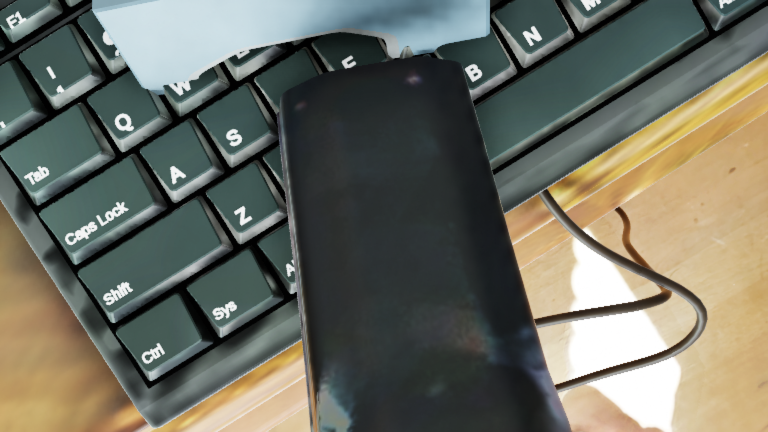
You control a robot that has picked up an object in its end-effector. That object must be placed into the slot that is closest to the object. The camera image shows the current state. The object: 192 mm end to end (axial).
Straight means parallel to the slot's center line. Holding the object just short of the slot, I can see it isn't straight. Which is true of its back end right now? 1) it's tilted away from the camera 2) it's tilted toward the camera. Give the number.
2
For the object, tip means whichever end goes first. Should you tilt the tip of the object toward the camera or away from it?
toward
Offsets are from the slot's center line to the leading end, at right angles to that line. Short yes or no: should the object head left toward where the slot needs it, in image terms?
Yes
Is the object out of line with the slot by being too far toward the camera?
Yes
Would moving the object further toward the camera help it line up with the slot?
No
